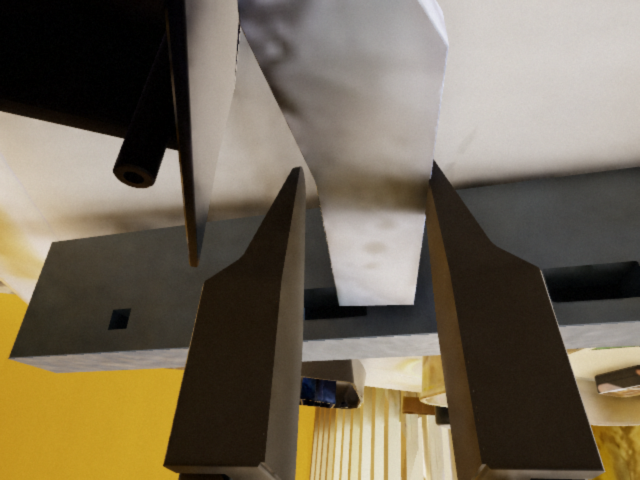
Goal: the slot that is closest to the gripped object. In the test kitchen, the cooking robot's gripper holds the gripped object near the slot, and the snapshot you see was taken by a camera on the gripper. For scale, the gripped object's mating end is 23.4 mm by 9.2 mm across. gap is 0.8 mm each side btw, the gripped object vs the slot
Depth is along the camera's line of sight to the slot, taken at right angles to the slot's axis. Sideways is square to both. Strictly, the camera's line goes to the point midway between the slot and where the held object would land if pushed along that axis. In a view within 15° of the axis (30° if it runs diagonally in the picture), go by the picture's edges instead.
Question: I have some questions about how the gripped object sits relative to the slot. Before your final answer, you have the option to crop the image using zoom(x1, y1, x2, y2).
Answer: zoom(260, 90, 530, 360)
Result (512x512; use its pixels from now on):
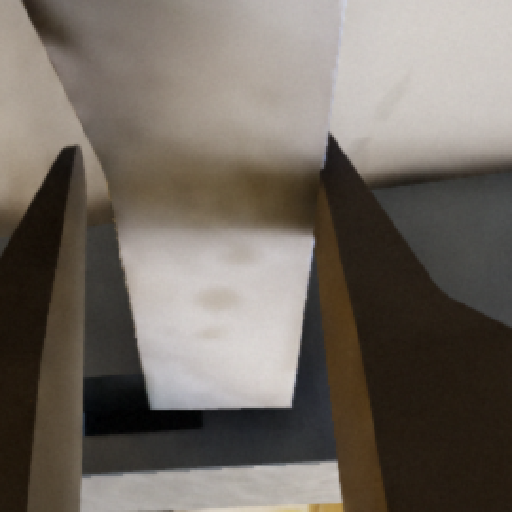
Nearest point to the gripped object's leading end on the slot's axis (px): (125, 398)
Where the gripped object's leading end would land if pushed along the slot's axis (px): (220, 390)
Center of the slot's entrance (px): (128, 403)
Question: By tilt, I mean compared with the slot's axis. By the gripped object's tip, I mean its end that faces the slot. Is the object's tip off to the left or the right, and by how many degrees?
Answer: The left, 6°
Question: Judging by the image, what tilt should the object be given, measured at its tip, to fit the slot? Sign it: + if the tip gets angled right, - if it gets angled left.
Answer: 6°
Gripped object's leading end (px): (218, 385)
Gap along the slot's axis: 2.2 mm
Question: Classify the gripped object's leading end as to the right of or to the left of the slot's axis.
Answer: Right
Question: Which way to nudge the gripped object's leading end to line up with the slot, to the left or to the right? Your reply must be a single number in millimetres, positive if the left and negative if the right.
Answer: 14.8
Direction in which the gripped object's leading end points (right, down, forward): [0.15, 0.53, 0.83]
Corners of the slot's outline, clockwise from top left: (60, 380), (200, 368), (202, 428), (57, 438)
